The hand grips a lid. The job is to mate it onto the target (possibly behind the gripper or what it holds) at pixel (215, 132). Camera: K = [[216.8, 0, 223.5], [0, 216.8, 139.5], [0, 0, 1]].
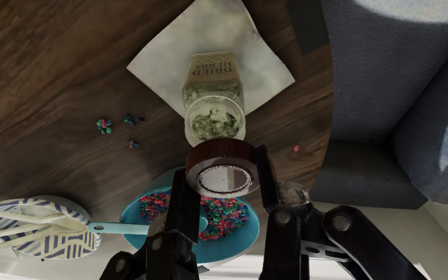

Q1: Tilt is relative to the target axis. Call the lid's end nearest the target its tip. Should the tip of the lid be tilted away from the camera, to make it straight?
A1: Yes
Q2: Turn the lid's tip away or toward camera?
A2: away
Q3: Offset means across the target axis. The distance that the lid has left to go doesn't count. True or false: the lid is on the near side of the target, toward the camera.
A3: False
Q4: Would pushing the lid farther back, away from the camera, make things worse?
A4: Yes
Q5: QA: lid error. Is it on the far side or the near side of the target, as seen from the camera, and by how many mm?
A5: Far side, 12.4 mm
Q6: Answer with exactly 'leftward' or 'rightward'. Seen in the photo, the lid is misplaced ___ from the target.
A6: rightward
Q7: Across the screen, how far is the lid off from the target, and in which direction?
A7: 5.0 mm to the right
